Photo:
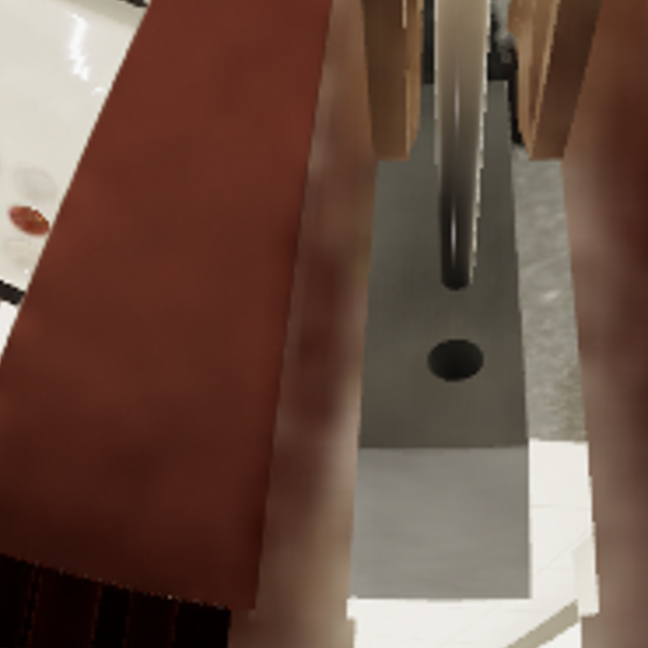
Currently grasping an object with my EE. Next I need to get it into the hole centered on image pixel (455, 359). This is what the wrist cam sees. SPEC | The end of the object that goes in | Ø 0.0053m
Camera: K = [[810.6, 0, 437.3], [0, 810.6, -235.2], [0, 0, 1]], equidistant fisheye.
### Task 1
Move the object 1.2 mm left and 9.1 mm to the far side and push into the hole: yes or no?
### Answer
No. That move goes the wrong way. Swing the object's rear end 4.7° left and 2.9° to the far side, pivoting on its leading end. Shift the object 1.2 mm left and 9.1 mm to the near side. Then slide it straight in.
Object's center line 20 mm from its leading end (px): (458, 176)
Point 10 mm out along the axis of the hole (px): (449, 312)
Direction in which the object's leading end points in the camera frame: [0.00, 0.97, 0.25]
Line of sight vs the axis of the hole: 36.4°
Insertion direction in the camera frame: [0.08, 0.98, 0.20]
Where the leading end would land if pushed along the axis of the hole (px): (458, 306)
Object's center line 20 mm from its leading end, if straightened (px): (443, 172)
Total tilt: 5.5°
